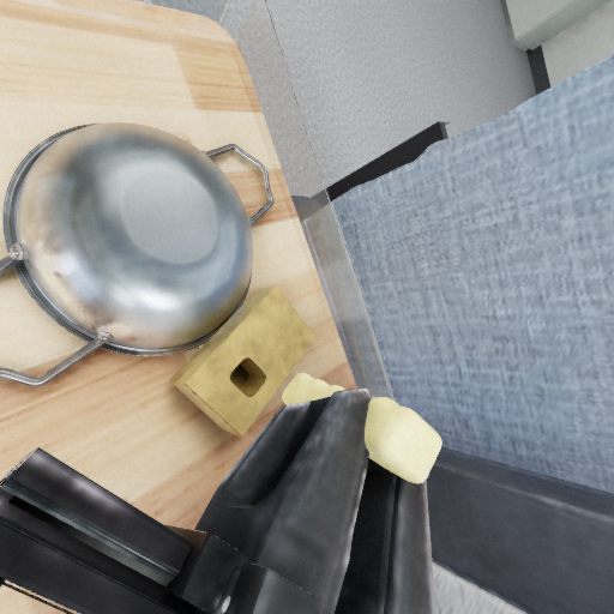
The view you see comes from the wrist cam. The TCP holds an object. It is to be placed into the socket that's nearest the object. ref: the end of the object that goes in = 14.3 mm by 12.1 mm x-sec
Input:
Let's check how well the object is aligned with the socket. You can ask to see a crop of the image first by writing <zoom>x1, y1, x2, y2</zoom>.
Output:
<zoom>180, 230, 460, 510</zoom>
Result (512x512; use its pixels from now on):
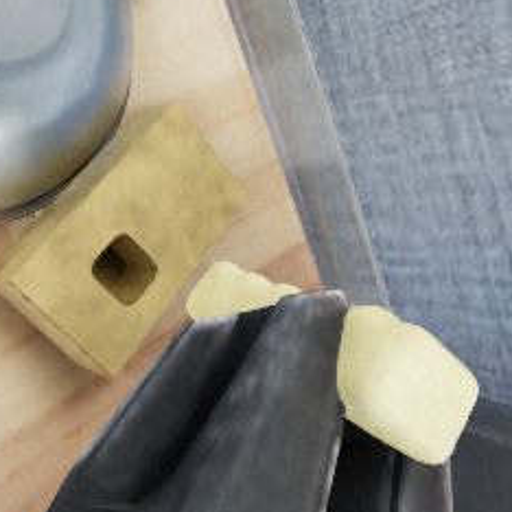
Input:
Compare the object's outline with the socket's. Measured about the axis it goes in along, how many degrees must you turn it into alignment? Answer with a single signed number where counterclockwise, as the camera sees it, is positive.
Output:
-7.9 degrees
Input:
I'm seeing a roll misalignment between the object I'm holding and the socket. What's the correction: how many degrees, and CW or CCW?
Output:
7.9° CW
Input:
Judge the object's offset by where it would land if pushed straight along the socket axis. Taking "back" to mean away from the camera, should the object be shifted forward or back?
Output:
forward
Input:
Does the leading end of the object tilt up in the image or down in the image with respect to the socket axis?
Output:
Up
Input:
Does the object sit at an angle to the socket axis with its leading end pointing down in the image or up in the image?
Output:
Up
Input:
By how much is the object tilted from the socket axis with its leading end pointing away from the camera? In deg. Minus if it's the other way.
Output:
11.9
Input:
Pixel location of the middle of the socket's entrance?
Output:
[125, 269]
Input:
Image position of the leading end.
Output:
[222, 300]
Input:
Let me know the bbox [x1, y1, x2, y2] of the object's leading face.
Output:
[178, 255, 263, 345]
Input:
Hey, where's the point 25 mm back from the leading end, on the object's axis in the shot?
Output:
[291, 332]
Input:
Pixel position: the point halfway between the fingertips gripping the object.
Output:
[320, 349]
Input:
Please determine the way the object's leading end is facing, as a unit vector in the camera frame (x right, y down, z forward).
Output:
[-0.43, 0.05, 0.90]
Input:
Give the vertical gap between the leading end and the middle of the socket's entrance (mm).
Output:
36.1
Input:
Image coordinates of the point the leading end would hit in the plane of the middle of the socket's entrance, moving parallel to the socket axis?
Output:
[129, 285]
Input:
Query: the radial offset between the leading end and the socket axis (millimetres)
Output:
3.8
